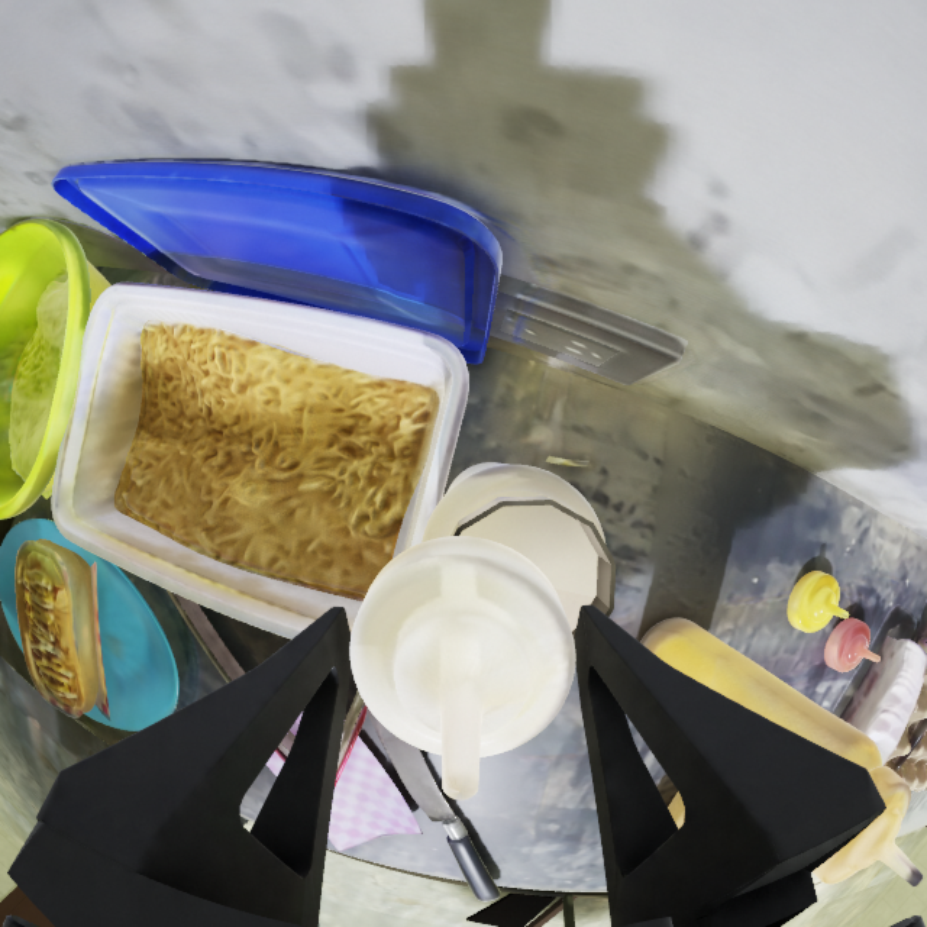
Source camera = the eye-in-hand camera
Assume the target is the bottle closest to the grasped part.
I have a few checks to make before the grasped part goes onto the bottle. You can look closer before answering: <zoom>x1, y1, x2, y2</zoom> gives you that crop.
<zoom>150, 330, 720, 900</zoom>
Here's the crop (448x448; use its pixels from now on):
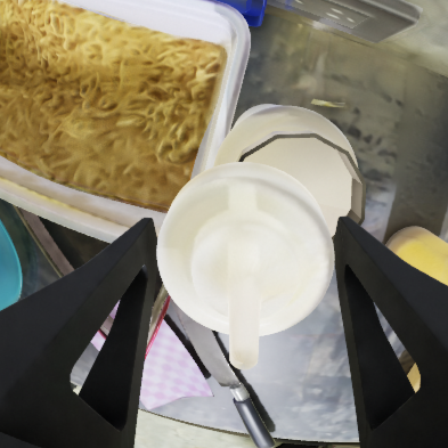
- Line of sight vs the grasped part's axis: 27.8°

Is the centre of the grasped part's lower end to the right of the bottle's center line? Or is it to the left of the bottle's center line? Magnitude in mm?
Left, 18.8 mm
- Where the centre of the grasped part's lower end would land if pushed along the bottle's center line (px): (245, 237)
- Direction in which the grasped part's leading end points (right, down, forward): [0.01, -0.10, 0.99]

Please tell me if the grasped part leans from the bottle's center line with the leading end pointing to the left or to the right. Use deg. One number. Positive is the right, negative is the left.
1.3

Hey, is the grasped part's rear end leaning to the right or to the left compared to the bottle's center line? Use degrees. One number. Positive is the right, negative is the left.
-1.3
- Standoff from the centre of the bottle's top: 4.7 mm
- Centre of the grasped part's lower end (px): (245, 243)
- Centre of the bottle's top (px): (296, 205)
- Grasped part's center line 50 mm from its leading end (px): (243, 349)

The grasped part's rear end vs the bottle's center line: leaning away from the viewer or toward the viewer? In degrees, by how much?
Away, 5.4°

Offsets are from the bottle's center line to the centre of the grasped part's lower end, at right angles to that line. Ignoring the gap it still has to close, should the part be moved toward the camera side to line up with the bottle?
Yes

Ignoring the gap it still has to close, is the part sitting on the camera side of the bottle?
No
